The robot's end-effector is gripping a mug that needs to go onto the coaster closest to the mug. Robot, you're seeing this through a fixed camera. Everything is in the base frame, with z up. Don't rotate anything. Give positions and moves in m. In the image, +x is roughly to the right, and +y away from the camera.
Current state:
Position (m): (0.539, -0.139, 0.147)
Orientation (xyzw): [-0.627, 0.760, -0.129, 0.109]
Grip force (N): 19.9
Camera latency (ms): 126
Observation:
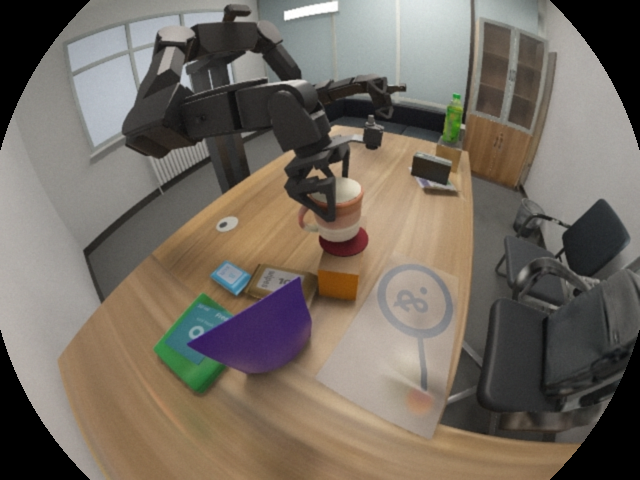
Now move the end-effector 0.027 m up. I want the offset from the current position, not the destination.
(0.000, 0.000, 0.027)
